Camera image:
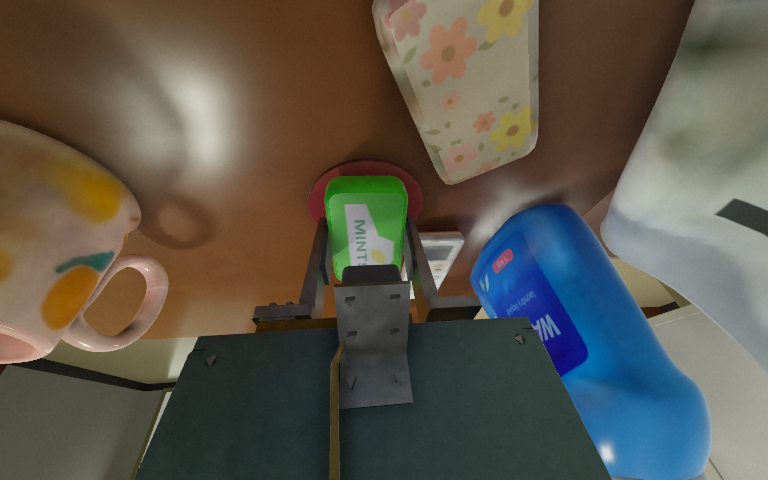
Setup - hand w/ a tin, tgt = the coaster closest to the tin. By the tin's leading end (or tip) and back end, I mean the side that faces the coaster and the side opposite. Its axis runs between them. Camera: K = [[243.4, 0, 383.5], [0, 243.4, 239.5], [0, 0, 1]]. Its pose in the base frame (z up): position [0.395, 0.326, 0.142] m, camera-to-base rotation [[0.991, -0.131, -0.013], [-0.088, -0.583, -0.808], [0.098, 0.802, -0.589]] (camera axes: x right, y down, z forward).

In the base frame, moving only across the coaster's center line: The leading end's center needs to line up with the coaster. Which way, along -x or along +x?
+x
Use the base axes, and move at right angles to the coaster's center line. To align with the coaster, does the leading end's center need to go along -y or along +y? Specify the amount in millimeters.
-y, 0.4 mm
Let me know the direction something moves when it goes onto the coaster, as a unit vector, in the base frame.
[0.00, 0.00, -1.00]
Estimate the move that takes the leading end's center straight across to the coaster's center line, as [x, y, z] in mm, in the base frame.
[1.3, -0.4, 0.0]
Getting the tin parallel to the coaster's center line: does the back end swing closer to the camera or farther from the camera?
farther
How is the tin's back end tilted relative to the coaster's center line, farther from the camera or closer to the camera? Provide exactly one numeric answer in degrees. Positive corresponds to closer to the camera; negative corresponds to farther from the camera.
14
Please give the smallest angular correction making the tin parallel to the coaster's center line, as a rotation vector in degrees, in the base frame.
[14, -1, 0]
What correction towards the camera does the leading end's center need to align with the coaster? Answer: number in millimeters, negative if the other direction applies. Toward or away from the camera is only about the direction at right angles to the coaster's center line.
-0.3
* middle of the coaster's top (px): [367, 209]
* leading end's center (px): [366, 226]
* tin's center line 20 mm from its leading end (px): [367, 243]
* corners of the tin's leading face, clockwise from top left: [326, 175], [404, 174], [396, 263], [337, 265]
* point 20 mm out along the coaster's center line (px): [368, 228]
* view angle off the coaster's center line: 46°
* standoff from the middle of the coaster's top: 17.8 mm
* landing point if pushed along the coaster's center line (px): [365, 209]
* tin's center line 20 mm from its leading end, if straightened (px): [368, 247]
